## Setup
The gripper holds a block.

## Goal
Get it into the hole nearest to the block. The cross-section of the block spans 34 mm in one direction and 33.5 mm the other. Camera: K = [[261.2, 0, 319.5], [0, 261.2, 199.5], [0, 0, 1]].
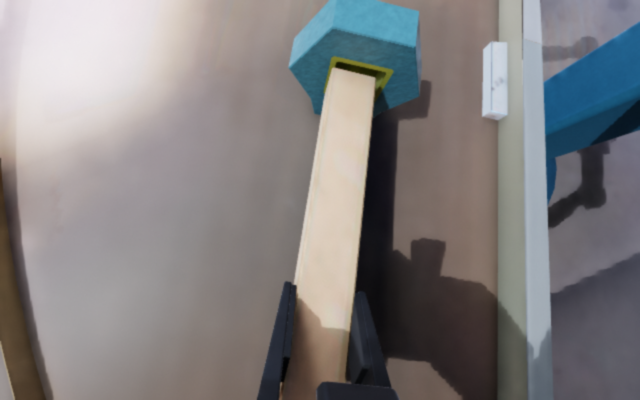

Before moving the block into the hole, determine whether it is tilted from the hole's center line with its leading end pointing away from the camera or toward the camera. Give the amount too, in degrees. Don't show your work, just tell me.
Away, 5°
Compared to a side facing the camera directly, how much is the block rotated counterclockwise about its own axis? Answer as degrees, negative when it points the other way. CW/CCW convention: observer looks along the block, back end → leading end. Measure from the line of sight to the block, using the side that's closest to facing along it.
-10
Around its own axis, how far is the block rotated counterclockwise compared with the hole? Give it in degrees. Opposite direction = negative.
-1
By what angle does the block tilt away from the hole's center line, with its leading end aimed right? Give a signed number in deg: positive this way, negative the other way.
-1
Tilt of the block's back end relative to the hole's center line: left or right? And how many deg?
Right, 1°
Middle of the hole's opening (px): [355, 83]
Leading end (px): [348, 87]
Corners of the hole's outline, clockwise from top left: [336, 61], [387, 72], [370, 101], [328, 91]
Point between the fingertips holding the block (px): [321, 300]
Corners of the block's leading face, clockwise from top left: [332, 66], [377, 77], [362, 105], [324, 96]
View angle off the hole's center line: 54°
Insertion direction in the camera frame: [0.15, -0.97, 0.19]
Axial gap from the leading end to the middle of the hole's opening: 4.5 mm
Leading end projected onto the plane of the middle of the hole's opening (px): [349, 82]
